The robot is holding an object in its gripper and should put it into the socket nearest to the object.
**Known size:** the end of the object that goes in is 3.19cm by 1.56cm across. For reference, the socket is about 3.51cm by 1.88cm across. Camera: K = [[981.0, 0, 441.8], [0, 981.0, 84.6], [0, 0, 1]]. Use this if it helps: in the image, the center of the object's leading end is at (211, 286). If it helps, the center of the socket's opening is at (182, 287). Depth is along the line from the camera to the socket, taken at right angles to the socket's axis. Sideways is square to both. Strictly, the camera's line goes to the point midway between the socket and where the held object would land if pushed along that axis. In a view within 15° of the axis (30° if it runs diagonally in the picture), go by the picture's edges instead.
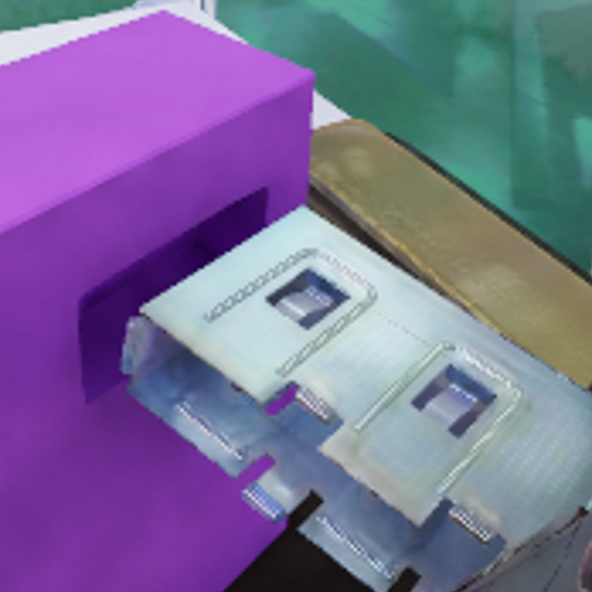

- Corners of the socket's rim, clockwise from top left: (76, 295), (268, 182), (264, 281), (83, 408)
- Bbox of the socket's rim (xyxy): [76, 182, 268, 408]
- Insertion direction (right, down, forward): [-0.83, -0.33, 0.44]
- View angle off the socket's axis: 55.7°
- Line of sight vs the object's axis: 65.3°
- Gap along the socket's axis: 6.0 mm
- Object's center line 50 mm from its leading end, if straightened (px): (530, 469)
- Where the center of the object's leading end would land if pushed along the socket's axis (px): (180, 268)
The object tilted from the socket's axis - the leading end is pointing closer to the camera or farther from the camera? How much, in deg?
Closer, 8.1°
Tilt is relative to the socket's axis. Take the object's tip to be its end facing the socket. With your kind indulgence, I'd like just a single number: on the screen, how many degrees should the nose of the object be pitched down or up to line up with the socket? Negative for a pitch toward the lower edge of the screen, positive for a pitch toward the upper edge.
-6.8°
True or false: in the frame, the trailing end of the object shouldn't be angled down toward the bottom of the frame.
True
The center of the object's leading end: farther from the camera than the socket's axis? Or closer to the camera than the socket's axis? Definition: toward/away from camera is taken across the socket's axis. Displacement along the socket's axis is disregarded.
Closer
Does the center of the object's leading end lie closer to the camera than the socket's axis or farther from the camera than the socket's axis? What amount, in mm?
Closer, 2.9 mm
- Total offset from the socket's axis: 3.5 mm
